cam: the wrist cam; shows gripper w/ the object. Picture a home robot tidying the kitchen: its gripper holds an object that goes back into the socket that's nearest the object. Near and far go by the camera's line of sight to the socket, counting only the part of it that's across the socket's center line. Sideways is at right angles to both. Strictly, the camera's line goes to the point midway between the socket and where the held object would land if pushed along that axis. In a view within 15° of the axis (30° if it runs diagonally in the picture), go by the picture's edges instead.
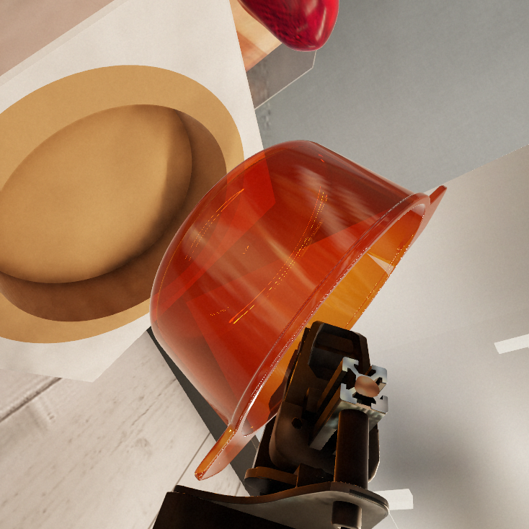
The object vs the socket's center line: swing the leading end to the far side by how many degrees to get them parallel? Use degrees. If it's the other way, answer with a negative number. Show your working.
If it were straight, the object would be seen about 63° from end-on
It's seen about 64° from end-on
Its back end leans 64 - 63 = 1° to the far side, so its leading end points to the near side
=> 1

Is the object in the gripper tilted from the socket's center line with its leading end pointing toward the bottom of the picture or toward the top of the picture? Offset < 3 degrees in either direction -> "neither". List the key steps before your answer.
Leading end at (248, 249)
30 mm back along its center line: (319, 305)
If it were straight, that would be at (318, 306)
The difference has a component of 0.8 px toward the top of the picture
At about 3.33 px/mm, that's 0.8 / 3.33 = 0.2 mm
Its back end leans asin(0.2 / 30) = 0° that way
=> neither

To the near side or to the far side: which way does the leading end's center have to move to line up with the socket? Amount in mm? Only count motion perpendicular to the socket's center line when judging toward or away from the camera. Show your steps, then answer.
Leading end at (248, 249), socket at (136, 227)
Gap along the axis ≈ 33.2 mm
Pushed straight in, it lands at (186, 198)
Its miss has a component of 16.6 px to the far side
Scale that way ≈ 1.96 px/mm
Offset = 16.6 / 1.96 = 8.5 mm
=> 8.5 mm to the near side

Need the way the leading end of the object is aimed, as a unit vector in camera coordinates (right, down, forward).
[-0.73, -0.57, 0.37]
